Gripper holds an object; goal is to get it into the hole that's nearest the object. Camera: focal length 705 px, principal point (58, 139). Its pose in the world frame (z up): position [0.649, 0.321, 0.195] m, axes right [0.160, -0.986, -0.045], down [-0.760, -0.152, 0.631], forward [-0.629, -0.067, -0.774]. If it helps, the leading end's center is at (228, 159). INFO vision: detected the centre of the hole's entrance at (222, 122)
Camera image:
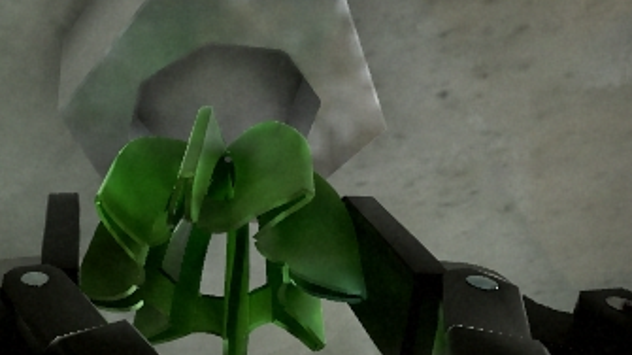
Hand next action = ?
Tilt the object's tail end 11° right and 10° away from the camera, pivoting on its leading end. Move the object 1 mm right and 2 mm towards the camera. Then slide it straight in.

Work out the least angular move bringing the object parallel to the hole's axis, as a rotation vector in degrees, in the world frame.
[14, -3, 0]

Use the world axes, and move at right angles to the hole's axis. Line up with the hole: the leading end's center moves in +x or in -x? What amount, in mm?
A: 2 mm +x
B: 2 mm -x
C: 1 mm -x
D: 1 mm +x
A

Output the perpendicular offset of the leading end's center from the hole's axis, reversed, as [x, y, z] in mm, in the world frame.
[2.4, 0.6, 0.0]

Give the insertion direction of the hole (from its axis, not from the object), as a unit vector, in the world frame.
[0.00, 0.00, -1.00]
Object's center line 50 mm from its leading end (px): (209, 292)
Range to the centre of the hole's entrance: 20.0 cm
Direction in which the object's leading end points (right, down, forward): [0.27, -0.53, 0.80]
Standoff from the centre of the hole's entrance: 13 mm
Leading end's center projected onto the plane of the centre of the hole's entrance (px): (221, 129)
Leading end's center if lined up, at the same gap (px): (228, 152)
